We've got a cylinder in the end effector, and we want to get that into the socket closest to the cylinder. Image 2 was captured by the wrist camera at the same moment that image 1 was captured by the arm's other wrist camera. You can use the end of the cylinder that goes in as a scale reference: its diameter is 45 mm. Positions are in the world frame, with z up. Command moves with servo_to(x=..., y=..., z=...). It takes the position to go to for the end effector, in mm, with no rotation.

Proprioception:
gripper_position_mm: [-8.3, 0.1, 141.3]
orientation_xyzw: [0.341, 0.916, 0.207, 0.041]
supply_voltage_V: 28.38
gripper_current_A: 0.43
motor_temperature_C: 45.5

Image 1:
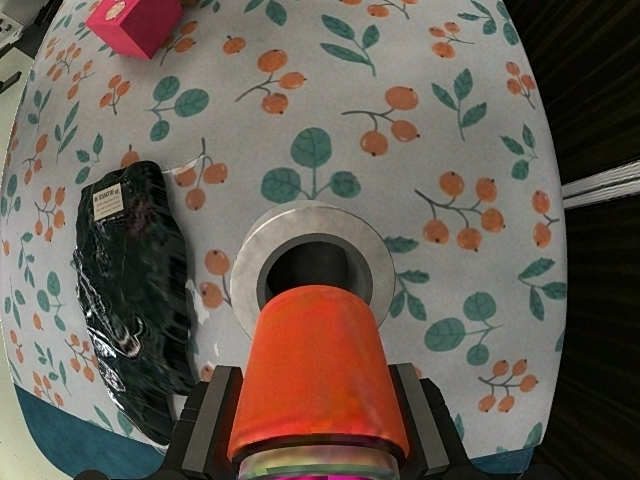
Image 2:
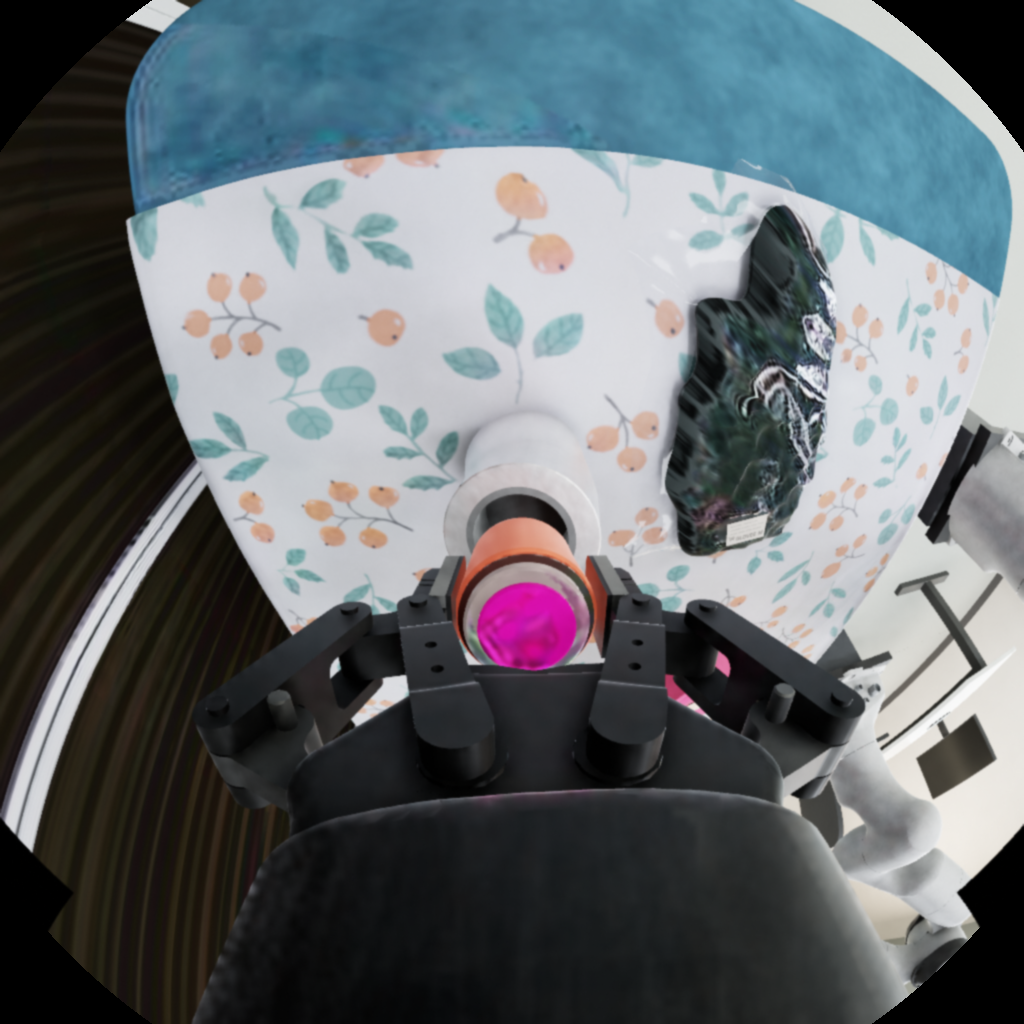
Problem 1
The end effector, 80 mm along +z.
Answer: servo_to(x=-8.3, y=0.1, z=221.3)
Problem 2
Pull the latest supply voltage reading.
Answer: 28.38 V
